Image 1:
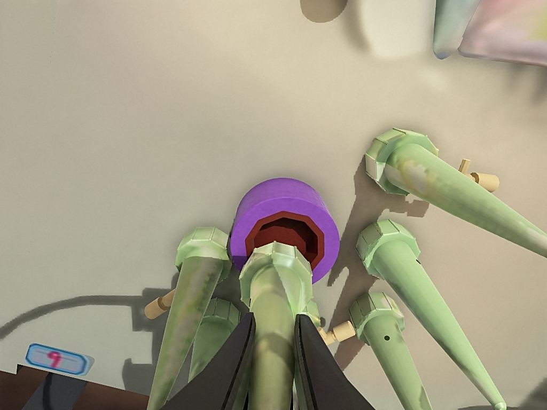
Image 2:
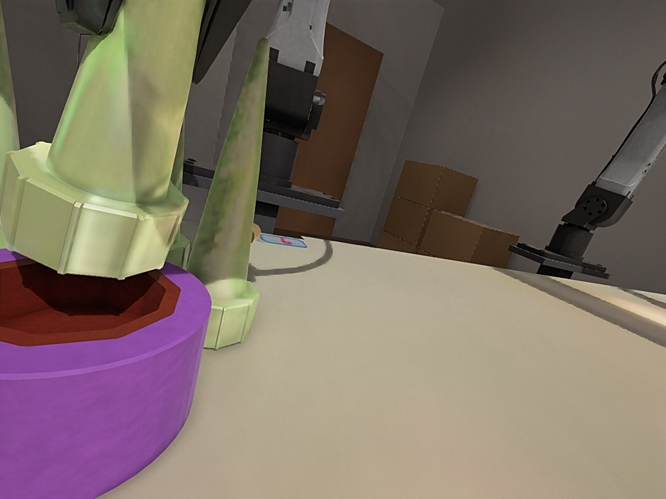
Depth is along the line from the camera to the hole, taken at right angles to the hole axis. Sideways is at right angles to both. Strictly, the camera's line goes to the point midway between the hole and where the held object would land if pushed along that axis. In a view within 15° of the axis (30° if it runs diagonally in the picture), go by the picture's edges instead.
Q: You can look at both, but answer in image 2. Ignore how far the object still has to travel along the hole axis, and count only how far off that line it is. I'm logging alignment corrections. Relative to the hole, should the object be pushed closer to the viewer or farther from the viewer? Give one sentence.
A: It should be pushed closer to the viewer.

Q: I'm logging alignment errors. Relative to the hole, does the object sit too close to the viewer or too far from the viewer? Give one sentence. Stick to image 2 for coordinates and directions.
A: It sits too far from the viewer.

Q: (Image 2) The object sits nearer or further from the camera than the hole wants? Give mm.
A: Further, 9.4 mm.

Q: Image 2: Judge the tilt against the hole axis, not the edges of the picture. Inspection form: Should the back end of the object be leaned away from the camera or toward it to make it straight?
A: The back end should be leaned 12° away from the camera.

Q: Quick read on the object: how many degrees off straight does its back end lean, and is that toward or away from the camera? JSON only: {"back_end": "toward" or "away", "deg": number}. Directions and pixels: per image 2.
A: {"back_end": "toward", "deg": 12}

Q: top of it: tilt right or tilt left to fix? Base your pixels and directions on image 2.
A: left

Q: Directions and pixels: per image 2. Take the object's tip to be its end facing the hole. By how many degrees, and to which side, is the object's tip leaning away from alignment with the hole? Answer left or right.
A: 7 degrees, left

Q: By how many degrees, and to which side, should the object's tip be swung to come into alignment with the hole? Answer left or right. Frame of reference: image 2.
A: 7 degrees, right

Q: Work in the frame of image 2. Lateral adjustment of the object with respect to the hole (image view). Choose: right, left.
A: Left
